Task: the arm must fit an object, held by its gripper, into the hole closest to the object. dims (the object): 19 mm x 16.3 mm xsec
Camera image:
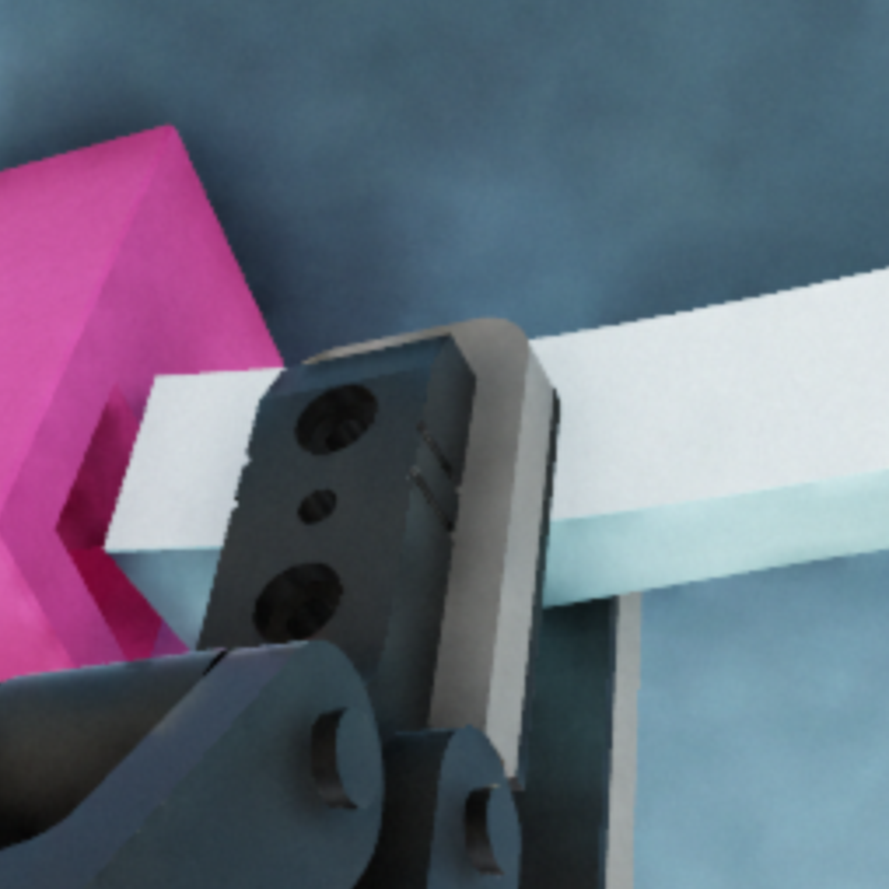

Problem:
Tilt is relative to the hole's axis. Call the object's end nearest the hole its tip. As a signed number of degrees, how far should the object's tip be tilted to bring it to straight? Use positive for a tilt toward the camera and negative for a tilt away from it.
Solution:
+7°
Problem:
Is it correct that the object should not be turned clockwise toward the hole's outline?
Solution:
No
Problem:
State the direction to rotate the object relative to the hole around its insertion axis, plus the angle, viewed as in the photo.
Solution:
clockwise, 11°
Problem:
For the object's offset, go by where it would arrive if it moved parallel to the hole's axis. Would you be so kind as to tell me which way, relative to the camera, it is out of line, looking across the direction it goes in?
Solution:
Away from the camera
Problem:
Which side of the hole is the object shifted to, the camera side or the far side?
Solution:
The far side, 6 mm.
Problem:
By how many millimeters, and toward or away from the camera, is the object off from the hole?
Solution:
6 mm away from the camera.
